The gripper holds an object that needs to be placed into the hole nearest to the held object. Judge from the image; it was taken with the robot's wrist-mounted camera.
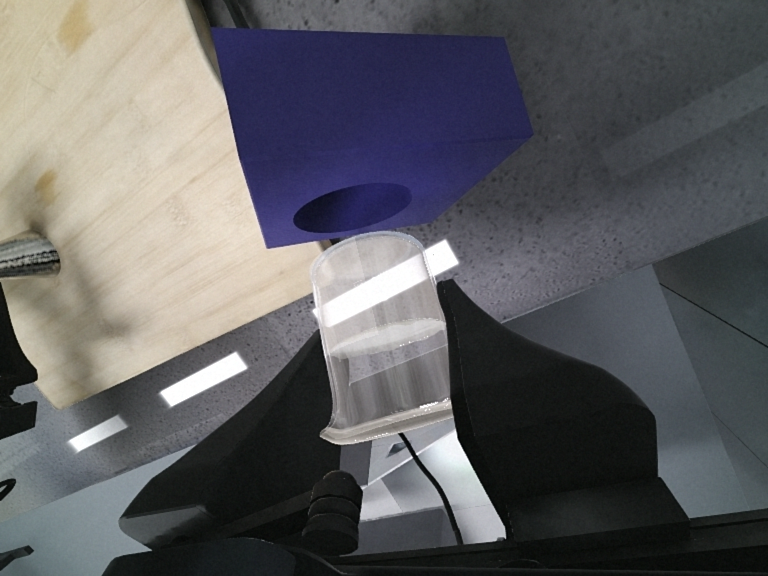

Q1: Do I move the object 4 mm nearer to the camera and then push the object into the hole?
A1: Not yet. Swing the object's back end 13.8° further from the camera, pivoting on its leading end. Then make that move, and guide it straight in.
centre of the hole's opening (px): (354, 211)
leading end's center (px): (366, 256)
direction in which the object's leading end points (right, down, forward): [-0.24, -0.91, 0.33]
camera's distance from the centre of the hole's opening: 12.4 cm
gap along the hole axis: 17 mm
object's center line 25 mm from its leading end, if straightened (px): (382, 320)
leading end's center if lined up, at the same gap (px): (365, 255)
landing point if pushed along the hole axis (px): (355, 214)
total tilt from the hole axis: 13.8°
